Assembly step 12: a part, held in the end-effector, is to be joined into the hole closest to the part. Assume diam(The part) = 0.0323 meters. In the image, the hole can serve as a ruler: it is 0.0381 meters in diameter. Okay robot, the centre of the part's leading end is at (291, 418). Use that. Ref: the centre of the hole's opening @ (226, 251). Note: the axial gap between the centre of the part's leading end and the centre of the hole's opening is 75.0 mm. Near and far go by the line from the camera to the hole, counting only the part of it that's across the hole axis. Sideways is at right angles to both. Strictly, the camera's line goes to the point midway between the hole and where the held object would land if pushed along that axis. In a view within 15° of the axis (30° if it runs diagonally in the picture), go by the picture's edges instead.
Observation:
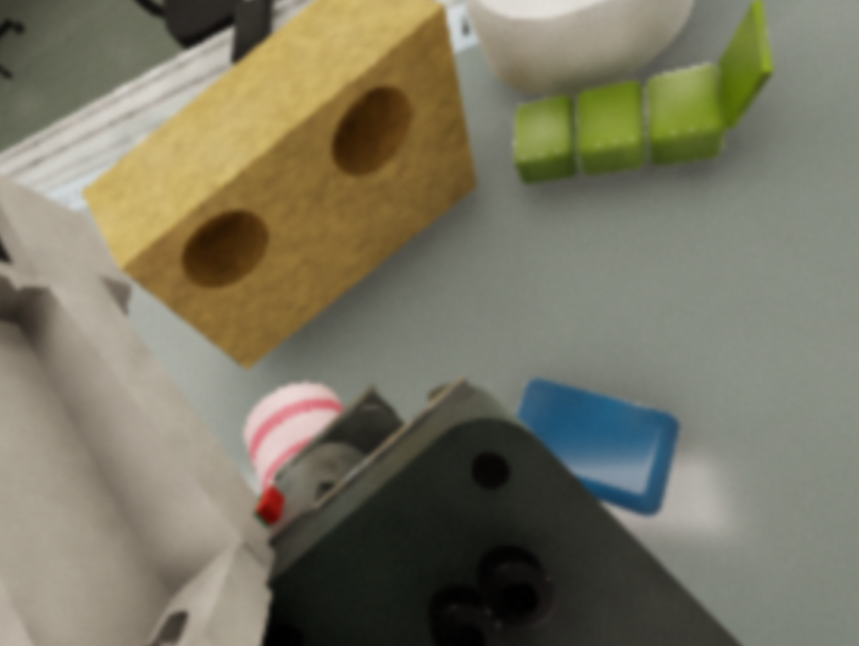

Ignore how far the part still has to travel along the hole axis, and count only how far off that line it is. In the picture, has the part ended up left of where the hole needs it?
Yes
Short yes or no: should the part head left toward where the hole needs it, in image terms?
No
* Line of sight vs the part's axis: 50.2°
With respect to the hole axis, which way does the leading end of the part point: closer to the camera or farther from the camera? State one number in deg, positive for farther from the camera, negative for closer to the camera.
13.6
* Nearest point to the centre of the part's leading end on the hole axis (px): (326, 387)
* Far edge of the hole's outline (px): (243, 278)
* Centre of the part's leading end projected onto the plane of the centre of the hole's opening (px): (199, 275)
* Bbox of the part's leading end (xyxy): [243, 380, 336, 453]
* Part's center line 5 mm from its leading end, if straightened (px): (298, 430)
